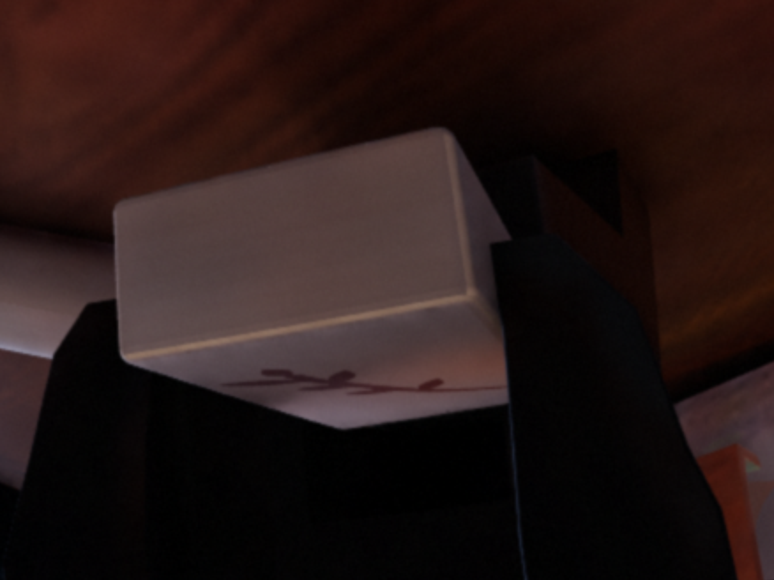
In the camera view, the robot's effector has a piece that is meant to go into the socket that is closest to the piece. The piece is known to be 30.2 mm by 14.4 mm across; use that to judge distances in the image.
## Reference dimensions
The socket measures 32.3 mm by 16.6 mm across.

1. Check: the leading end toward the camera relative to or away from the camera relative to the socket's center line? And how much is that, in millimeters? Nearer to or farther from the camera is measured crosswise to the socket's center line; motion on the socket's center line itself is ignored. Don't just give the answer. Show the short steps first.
Leading end at (439, 361), socket at (400, 455)
Gap along the axis ≈ 6.7 mm
Pushed straight in, it lands at (460, 368)
Its miss has a component of 38.9 px toward the camera
Scale that way ≈ 6.32 px/mm
Offset = 38.9 / 6.32 = 6.2 mm
Final answer: toward, 6.2 mm
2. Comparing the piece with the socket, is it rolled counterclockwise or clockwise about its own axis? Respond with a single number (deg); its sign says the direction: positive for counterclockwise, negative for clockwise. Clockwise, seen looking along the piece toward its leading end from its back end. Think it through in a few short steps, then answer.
Across its leading end, its midline runs from (432, 310) to (446, 414)
Matched to the socket, that would run from (433, 309) to (445, 414)
So it's rolled about 1° counterclockwise
Final answer: 1
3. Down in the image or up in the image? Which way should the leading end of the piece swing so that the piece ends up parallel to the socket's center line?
up
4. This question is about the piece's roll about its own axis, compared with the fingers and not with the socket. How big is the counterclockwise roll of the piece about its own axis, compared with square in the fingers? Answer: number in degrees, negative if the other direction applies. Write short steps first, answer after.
Across its leading end, its midline runs from (432, 310) to (446, 414)
Square in the fingers, that would run from (433, 309) to (445, 414)
So it's rolled about 1° counterclockwise
Final answer: 1
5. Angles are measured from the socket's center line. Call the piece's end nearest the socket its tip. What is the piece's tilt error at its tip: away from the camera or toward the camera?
The tip is off by 13° away from the camera.
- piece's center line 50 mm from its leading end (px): (317, 274)
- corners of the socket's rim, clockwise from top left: (301, 415), (498, 378), (512, 498), (309, 524)
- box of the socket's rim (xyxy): [301, 378, 512, 524]
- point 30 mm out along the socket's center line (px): (280, 437)
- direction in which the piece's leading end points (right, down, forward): [0.30, 0.27, 0.91]
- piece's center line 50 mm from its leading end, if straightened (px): (204, 282)
